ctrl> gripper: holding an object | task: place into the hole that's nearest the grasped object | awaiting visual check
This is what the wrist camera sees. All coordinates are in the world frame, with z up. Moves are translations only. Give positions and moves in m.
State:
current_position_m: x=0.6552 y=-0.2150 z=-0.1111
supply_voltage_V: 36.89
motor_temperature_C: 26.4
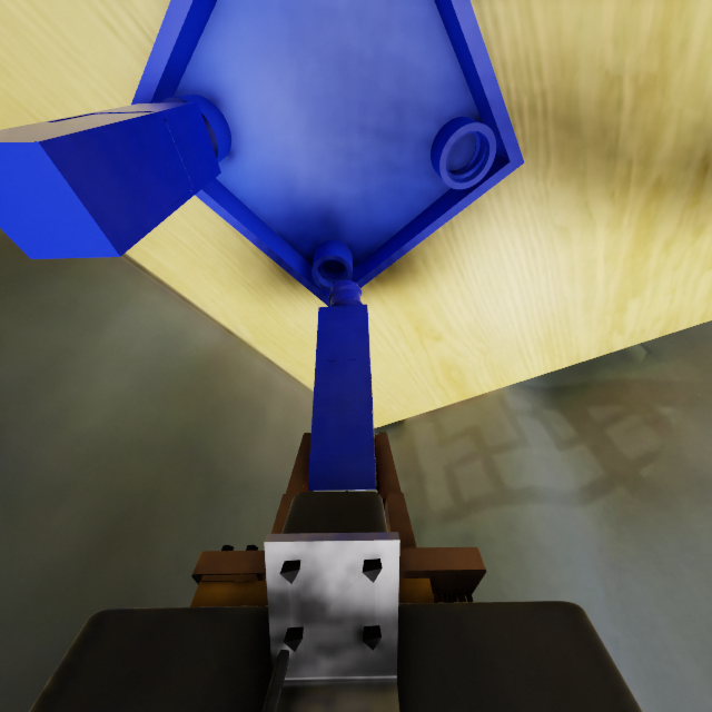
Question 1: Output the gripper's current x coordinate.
0.6552 m
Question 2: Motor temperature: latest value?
26.4 C
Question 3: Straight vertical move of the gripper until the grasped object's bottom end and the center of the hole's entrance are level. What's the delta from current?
x=0.0000 y=0.0000 z=-0.0297
